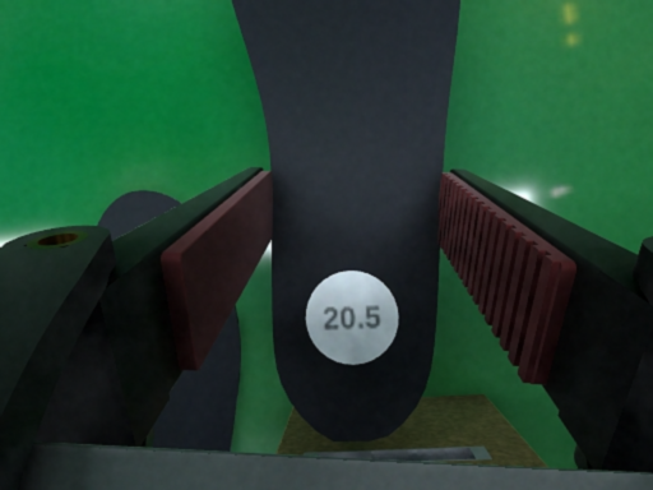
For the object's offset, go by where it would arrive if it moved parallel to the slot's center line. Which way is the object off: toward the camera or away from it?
Toward the camera, 5 mm.
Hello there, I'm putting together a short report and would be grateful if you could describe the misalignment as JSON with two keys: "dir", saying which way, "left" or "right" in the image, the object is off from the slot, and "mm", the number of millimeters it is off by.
{"dir": "left", "mm": 11}
